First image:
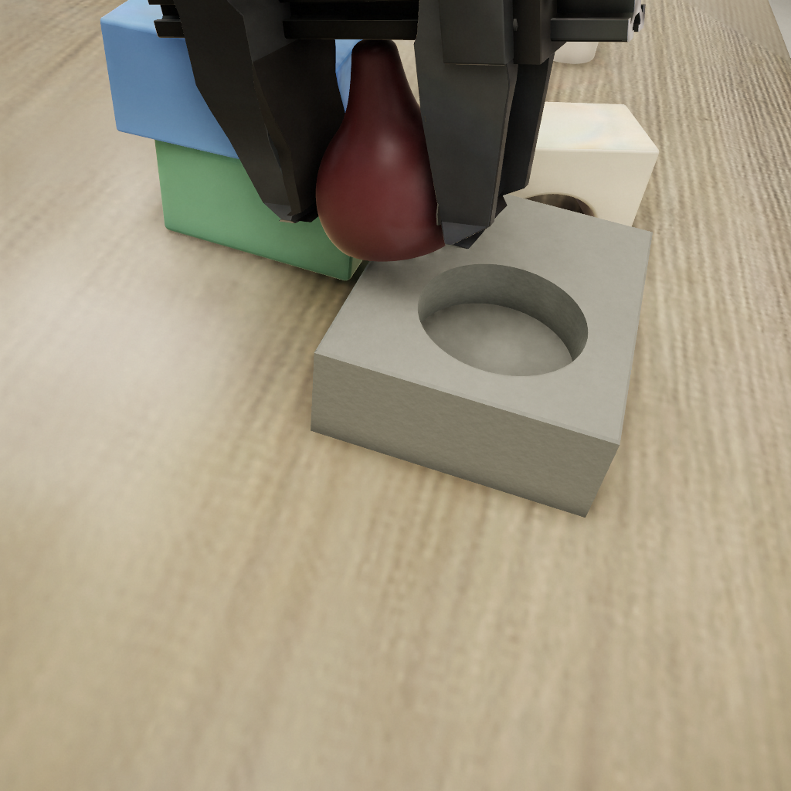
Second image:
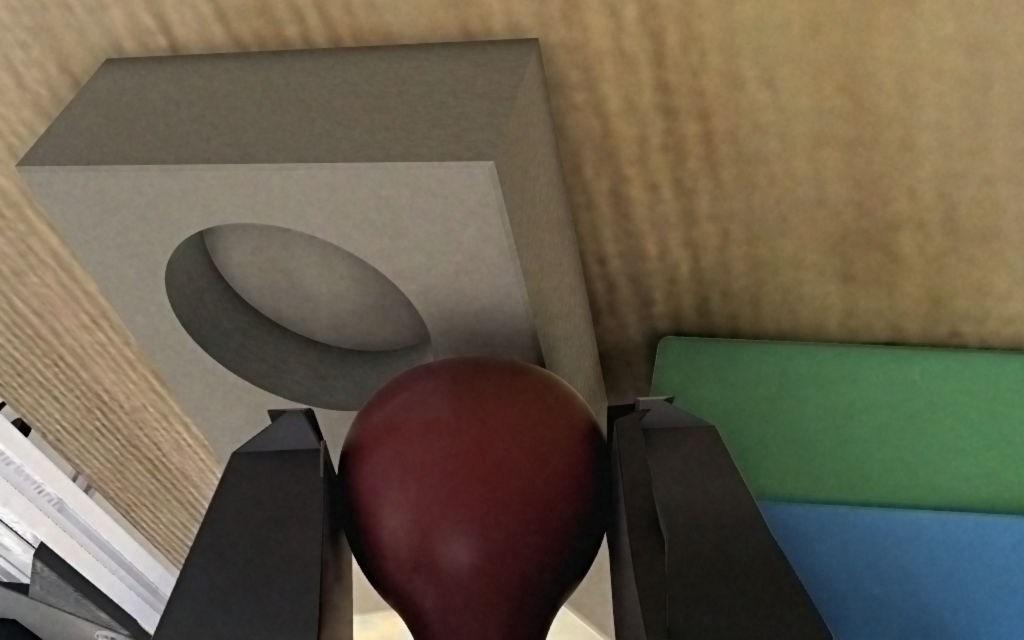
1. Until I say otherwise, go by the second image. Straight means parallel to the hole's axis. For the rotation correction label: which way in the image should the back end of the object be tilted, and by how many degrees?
Left, 16°
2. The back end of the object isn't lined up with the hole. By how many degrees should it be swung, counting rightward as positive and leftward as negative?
-16°
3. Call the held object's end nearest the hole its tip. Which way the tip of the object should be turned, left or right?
It should be turned to the right.
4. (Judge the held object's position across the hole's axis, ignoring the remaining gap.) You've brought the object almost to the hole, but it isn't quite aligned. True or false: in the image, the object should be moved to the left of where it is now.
True
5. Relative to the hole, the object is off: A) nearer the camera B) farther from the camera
A
